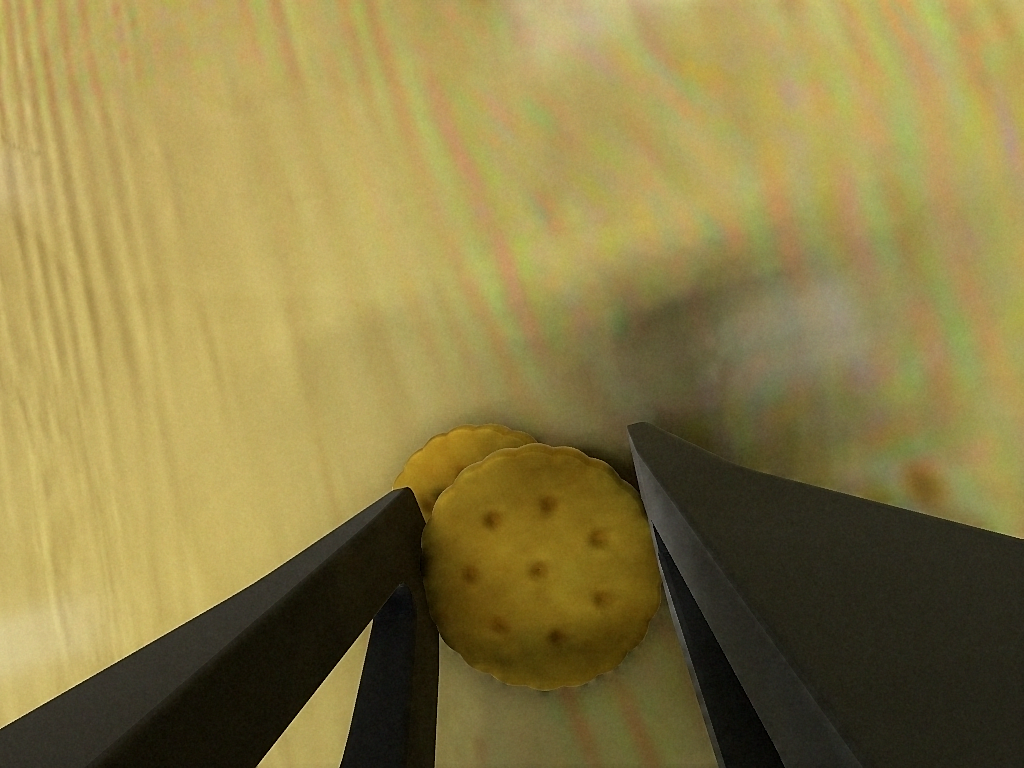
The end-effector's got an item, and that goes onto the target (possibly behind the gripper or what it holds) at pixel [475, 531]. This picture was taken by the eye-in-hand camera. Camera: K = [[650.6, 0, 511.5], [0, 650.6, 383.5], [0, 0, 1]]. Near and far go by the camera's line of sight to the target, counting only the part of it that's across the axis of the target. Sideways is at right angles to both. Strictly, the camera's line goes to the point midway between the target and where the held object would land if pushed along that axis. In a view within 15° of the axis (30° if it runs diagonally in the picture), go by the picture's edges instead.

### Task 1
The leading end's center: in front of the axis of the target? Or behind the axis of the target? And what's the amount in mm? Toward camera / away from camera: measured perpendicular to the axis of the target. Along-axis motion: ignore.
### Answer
in front, 9.4 mm
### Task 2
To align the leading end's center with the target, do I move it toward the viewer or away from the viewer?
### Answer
away
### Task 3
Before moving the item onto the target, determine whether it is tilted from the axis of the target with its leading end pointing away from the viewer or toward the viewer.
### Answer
away
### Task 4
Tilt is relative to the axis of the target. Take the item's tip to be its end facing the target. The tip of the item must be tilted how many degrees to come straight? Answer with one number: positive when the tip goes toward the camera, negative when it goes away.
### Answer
+10°
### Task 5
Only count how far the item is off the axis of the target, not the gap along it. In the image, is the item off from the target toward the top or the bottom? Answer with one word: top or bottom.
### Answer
bottom
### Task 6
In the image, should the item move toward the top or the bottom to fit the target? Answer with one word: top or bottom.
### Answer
top
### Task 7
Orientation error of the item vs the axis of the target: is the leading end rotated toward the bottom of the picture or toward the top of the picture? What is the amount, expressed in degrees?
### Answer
up, 11 degrees
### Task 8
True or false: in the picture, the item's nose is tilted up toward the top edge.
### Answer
True
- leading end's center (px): (540, 559)
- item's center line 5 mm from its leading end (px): (539, 569)
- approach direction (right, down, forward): [0.34, 0.04, 0.94]
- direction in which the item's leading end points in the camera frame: [0.09, -0.03, 1.00]
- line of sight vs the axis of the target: 25 degrees
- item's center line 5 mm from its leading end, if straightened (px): (530, 566)
